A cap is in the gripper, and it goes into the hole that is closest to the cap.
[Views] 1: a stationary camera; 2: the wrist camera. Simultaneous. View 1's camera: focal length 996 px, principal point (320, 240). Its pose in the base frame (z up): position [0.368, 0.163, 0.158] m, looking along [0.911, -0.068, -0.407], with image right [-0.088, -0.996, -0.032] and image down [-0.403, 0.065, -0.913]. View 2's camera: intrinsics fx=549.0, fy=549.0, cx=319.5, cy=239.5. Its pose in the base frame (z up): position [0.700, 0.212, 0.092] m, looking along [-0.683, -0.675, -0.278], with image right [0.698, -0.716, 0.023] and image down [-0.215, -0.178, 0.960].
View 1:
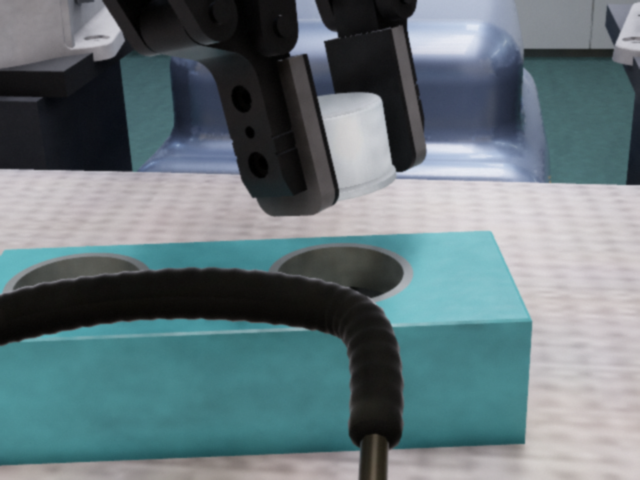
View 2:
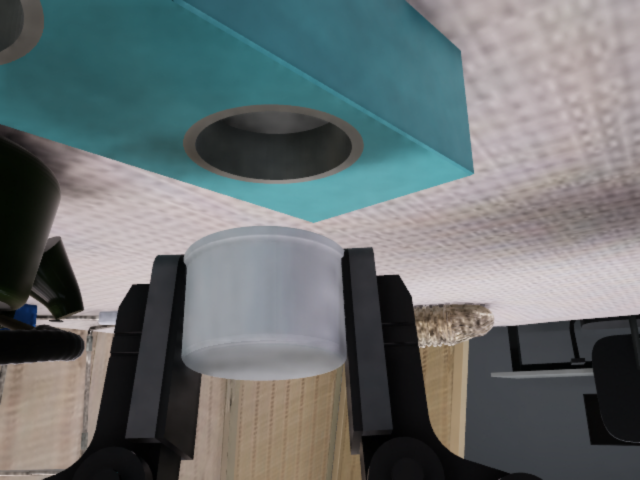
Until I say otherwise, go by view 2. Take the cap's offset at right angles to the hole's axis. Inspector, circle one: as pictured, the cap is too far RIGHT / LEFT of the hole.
Left
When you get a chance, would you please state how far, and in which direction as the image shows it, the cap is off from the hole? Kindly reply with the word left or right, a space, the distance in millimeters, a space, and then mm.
left 1.6 mm
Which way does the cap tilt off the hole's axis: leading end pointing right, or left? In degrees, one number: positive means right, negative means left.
0
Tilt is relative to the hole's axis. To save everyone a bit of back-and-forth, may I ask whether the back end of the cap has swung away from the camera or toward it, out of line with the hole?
Toward
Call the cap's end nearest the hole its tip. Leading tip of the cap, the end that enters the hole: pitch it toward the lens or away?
Toward the lens
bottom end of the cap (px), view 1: (332, 185)
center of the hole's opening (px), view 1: (340, 272)
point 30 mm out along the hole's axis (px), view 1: (337, 170)
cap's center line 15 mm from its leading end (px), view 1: (323, 130)
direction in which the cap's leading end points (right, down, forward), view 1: [0.16, 0.94, 0.29]
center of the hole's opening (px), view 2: (274, 150)
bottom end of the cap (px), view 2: (266, 262)
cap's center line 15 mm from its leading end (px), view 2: (266, 331)
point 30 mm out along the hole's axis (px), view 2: (274, 281)
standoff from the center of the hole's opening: 26.0 mm
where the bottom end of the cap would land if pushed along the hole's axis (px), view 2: (267, 149)
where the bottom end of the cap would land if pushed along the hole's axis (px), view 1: (335, 274)
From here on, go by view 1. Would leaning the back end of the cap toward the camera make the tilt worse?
No
